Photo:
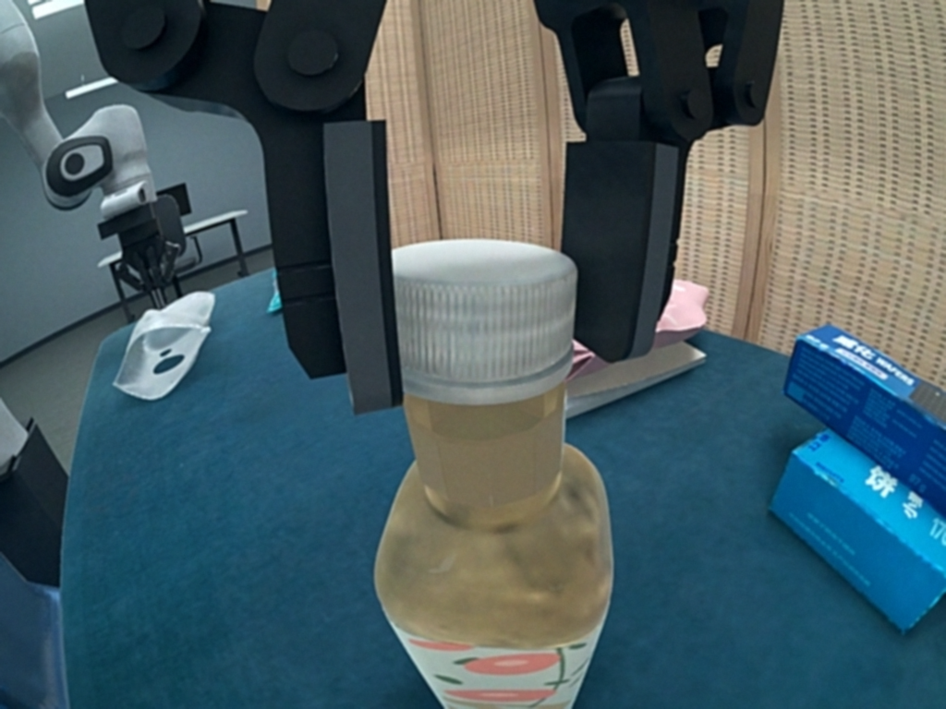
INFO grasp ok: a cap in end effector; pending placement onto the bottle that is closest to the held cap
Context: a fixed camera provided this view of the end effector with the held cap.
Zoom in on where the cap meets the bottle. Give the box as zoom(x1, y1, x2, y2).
zoom(310, 180, 600, 470)
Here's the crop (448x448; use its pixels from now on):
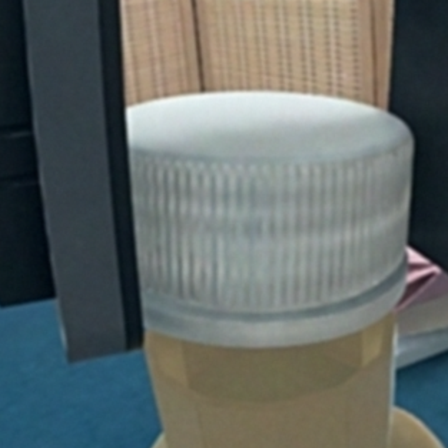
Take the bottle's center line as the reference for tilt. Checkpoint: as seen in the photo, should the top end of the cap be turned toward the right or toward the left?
left
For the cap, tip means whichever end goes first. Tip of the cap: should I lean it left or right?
Right.
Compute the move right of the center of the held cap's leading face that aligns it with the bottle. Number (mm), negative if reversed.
+1
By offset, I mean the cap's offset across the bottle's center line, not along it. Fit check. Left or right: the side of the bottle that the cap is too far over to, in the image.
Left
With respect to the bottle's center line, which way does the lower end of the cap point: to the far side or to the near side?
Near side
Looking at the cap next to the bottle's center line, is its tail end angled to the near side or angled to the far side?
Far side
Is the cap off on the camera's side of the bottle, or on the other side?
the other side
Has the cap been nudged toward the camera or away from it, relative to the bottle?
Away from it
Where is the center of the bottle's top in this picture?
(268, 328)
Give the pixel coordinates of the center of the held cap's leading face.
(253, 265)
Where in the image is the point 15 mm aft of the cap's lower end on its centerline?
(254, 148)
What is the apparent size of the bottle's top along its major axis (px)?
254 px
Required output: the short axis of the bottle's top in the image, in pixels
143 px
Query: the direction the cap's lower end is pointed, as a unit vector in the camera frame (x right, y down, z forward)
[0.00, 0.90, 0.44]
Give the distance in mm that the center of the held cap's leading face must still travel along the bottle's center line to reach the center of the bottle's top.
7 mm
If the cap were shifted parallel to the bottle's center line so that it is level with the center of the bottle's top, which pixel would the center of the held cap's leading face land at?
(258, 316)
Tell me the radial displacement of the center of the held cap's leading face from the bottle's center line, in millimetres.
3 mm
